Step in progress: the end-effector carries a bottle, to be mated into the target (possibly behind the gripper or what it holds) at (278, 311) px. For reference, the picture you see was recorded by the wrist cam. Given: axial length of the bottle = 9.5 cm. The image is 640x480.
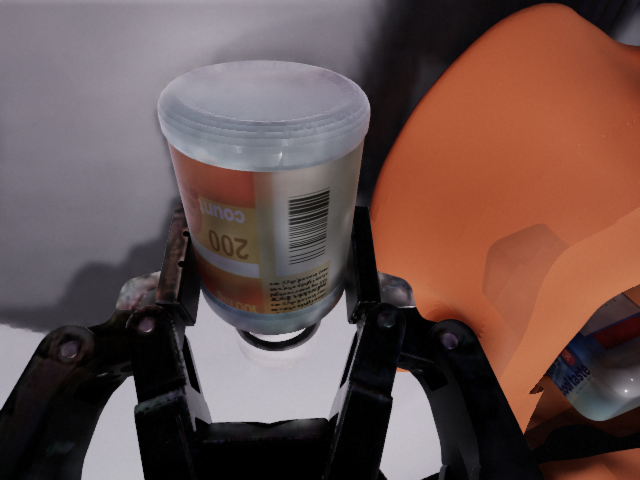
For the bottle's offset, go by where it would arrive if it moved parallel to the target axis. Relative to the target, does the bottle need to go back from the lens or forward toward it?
Back from the lens, 2.1 mm.

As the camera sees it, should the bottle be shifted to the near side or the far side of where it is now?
the far side
